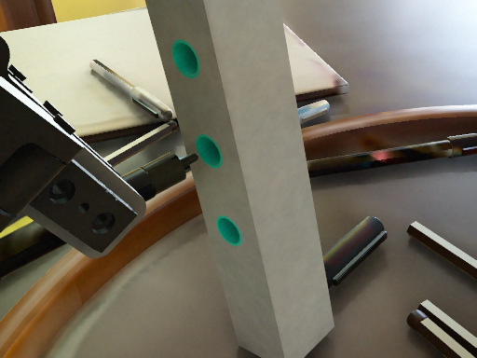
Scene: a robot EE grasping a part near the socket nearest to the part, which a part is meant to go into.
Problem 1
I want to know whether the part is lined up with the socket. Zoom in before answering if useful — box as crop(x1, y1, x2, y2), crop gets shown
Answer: crop(100, 90, 250, 240)
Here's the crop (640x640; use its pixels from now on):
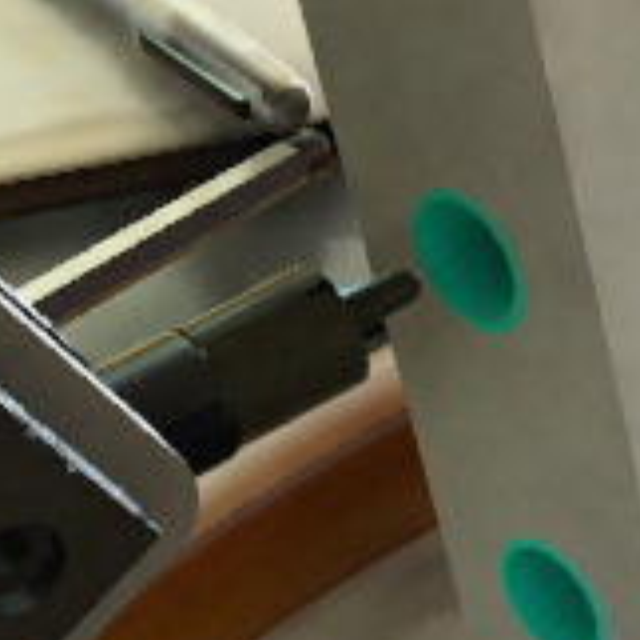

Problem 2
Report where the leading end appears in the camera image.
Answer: (419, 278)

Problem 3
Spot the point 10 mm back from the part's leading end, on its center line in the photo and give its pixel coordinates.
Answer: (301, 339)

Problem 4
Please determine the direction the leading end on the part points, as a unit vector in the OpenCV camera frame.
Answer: [0.81, -0.45, 0.37]

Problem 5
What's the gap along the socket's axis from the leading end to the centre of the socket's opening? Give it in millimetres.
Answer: 6.0 mm

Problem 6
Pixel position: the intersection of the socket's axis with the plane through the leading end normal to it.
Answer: (407, 298)

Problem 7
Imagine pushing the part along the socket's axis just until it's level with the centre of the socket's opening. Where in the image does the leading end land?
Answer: (477, 241)

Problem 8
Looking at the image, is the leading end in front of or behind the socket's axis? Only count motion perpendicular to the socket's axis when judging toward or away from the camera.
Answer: In front

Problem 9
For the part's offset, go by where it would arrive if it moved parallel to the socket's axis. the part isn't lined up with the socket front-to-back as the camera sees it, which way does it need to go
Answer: back, away from the camera

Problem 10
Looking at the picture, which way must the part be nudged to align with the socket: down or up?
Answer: Down

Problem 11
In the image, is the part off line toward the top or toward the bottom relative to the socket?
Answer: Toward the top

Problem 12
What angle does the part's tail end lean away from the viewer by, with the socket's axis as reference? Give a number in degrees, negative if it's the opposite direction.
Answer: +13

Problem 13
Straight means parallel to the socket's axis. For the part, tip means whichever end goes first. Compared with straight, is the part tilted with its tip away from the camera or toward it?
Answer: It's tilted with its tip toward the camera.
